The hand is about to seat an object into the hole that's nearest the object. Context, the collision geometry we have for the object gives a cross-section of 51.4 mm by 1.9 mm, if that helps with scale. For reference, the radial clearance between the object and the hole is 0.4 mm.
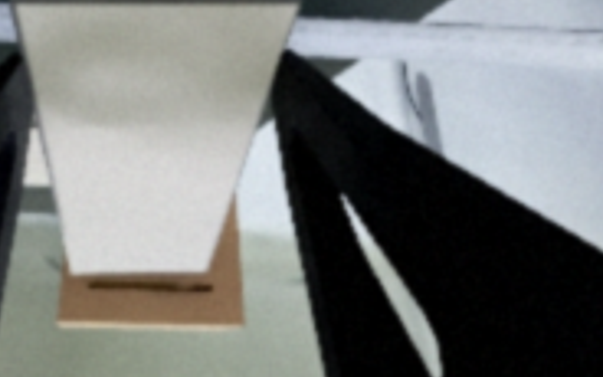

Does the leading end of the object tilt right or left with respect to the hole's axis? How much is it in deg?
Right, 4°
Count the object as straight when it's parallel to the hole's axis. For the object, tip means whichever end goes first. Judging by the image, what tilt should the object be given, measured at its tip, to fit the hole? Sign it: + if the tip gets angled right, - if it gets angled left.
-4°
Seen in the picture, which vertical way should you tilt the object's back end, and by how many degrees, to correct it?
Down, 9°
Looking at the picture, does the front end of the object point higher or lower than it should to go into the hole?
lower
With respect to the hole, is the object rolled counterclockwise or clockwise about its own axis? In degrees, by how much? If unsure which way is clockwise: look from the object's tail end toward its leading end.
Counterclockwise, 1°
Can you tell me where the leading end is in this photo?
[139, 270]
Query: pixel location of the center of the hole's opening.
[151, 286]
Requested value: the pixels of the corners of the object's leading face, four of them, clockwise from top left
[71, 268], [206, 266], [206, 272], [71, 274]
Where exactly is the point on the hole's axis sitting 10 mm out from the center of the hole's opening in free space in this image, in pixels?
[153, 284]
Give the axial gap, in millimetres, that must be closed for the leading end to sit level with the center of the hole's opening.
Hard to tell when looking along the axis: probably 25 to 54 mm. A look from the side would help.
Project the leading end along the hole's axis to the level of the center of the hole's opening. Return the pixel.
[133, 279]
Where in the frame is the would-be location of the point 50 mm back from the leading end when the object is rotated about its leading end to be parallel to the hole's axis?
[152, 251]
